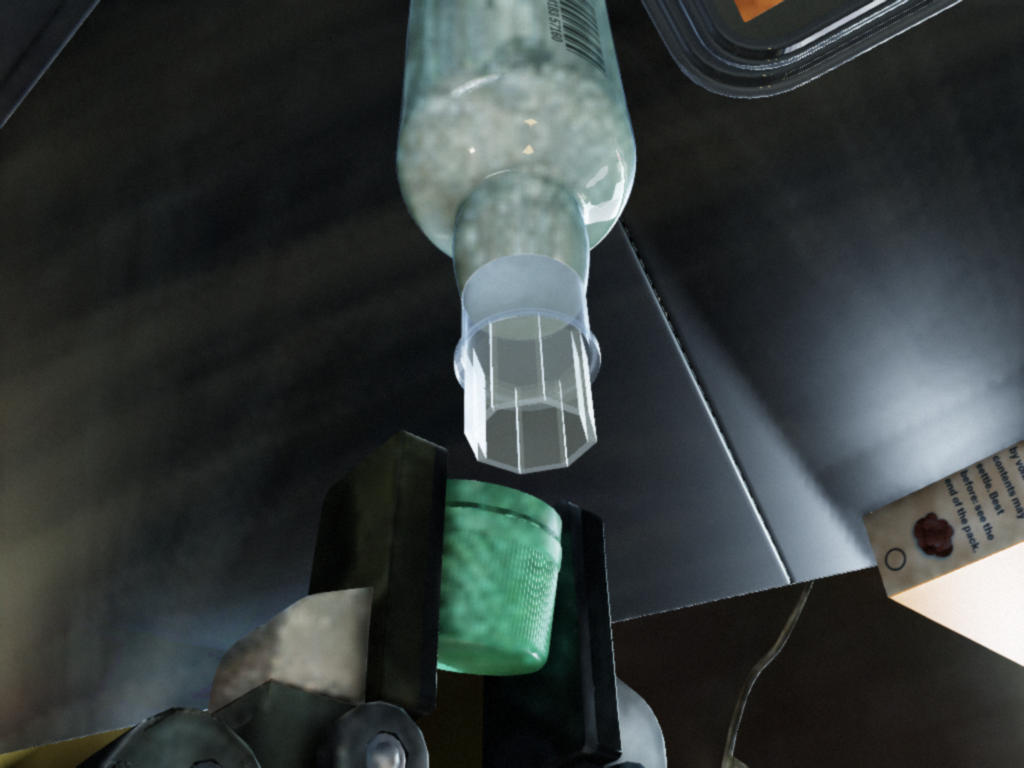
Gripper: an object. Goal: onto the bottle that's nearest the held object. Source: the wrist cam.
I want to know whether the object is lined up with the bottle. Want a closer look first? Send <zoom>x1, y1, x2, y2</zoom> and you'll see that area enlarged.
<zoom>340, 360, 710, 730</zoom>
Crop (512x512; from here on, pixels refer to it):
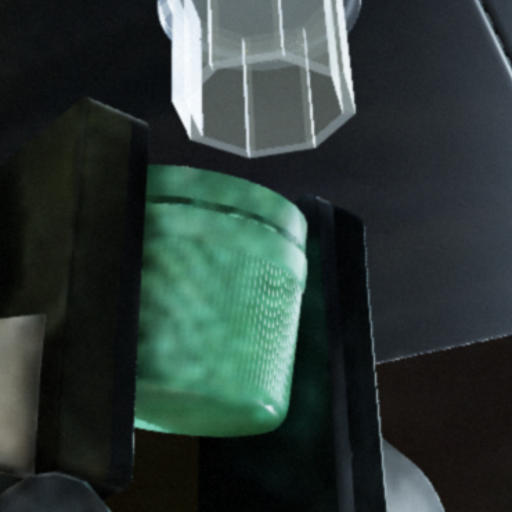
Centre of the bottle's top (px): [264, 107]
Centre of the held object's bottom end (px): [191, 211]
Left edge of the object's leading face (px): [77, 197]
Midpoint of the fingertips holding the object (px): [174, 191]
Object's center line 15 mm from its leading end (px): [169, 349]
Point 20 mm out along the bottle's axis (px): [273, 267]
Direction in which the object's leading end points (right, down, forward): [0.13, -0.86, 0.48]
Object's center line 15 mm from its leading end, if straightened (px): [192, 342]
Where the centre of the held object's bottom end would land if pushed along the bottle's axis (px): [190, 122]
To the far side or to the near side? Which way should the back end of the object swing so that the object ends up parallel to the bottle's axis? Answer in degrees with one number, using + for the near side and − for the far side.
10
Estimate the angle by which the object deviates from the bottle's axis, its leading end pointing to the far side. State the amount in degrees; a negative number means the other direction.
-10
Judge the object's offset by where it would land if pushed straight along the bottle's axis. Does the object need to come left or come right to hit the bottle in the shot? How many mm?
Right, 8.4 mm
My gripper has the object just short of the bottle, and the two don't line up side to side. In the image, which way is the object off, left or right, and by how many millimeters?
Left, 8.4 mm
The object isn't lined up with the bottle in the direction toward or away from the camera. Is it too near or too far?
Too far
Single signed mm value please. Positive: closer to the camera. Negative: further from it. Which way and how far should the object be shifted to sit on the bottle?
2.5
